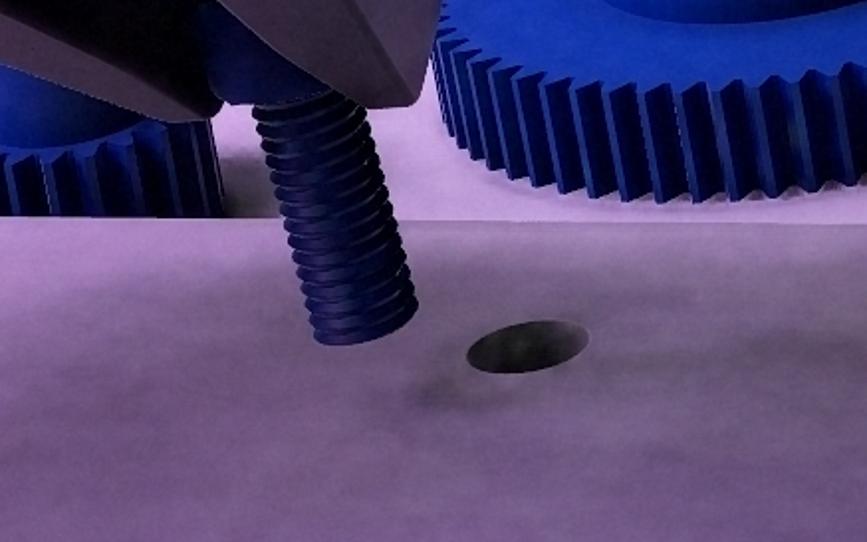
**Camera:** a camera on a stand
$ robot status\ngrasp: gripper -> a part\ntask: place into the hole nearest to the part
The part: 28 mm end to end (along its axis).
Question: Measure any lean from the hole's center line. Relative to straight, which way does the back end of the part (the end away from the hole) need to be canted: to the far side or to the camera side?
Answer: Camera side
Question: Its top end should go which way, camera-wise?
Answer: Toward the camera.
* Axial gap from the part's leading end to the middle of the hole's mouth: 5.7 mm
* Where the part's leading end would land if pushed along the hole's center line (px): [379, 392]
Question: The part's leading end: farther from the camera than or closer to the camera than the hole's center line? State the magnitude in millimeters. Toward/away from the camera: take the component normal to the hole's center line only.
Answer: 3.4 mm closer
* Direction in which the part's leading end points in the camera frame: [0.23, 0.91, 0.34]
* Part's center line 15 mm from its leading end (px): [316, 135]
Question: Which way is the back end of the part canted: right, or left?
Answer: It's canted left.
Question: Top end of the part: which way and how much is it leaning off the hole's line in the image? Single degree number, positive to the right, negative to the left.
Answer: -3.9°
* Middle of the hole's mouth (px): [528, 345]
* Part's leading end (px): [366, 322]
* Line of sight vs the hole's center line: 66.6 deg
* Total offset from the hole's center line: 11.9 mm
